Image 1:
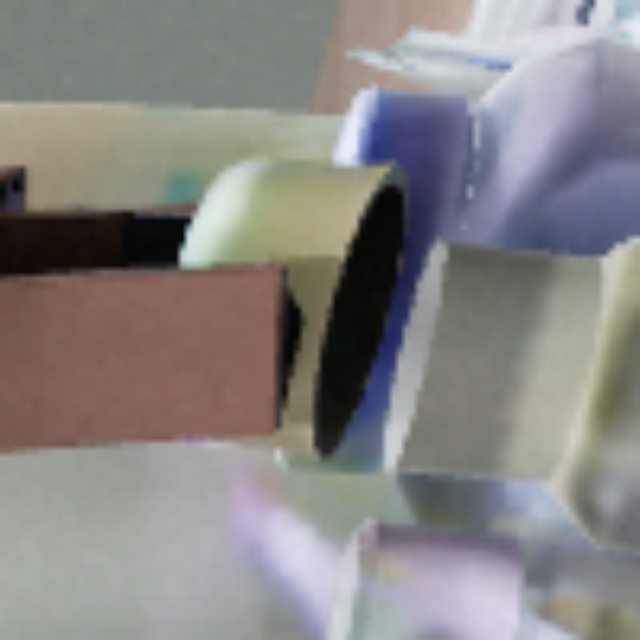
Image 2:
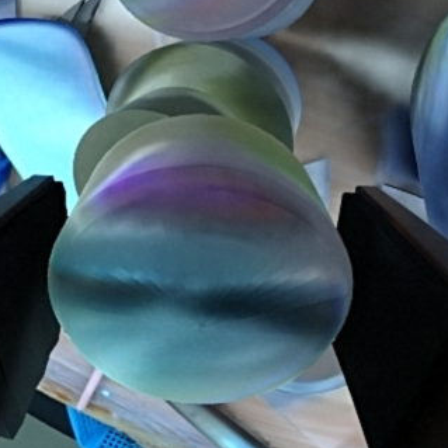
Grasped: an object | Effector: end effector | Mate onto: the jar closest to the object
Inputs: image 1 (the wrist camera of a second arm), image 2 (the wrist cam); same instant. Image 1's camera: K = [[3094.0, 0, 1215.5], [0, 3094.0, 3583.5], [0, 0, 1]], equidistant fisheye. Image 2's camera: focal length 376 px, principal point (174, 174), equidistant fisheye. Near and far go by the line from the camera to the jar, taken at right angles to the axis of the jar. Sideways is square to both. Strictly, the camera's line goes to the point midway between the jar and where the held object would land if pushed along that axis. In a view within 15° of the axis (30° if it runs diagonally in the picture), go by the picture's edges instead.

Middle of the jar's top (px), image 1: (413, 355)
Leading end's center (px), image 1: (360, 312)
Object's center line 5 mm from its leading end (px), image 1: (326, 308)
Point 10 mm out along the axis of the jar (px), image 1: (340, 349)
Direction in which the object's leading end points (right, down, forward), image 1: [0.96, 0.11, 0.27]
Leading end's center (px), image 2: (201, 238)
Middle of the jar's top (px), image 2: (149, 194)
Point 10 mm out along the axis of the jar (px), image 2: (129, 219)
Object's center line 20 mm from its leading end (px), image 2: (198, 313)
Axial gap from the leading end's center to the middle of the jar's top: 7.3 mm
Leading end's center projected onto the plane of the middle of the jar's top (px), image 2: (211, 218)
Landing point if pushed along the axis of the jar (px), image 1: (412, 316)

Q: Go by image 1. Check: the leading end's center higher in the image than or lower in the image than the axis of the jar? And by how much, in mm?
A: Higher, 6.3 mm

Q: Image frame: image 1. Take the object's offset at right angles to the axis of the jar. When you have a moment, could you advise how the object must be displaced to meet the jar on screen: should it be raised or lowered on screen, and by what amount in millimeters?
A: Lowered, 6.3 mm

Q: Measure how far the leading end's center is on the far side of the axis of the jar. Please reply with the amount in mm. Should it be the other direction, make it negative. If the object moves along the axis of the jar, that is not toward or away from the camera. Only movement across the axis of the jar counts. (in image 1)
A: 12.6

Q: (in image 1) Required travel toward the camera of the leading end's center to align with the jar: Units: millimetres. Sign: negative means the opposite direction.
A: 12.6

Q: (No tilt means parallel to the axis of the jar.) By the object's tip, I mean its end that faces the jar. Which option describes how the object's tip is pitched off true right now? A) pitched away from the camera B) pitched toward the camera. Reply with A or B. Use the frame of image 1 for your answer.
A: B

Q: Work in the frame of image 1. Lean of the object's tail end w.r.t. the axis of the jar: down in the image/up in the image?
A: Up

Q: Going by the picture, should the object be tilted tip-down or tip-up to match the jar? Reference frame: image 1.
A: tip-up

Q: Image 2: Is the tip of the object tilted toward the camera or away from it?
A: away

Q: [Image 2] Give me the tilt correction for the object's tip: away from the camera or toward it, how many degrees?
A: Toward the camera, 9°
